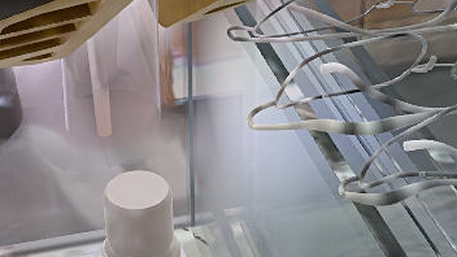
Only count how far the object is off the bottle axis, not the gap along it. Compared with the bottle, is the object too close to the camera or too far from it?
Too close
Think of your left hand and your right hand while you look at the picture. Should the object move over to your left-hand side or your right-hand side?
It should move over to the right-hand side.
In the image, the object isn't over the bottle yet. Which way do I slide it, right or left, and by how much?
Right, 3.3 mm
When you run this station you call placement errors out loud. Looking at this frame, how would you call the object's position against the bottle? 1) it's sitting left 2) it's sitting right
1
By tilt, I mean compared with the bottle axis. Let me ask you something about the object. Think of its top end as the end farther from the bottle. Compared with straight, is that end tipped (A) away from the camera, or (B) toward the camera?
B
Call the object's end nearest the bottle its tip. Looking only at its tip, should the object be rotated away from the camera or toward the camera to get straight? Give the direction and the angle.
Toward the camera, 4°
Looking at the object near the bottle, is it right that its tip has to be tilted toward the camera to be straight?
Yes
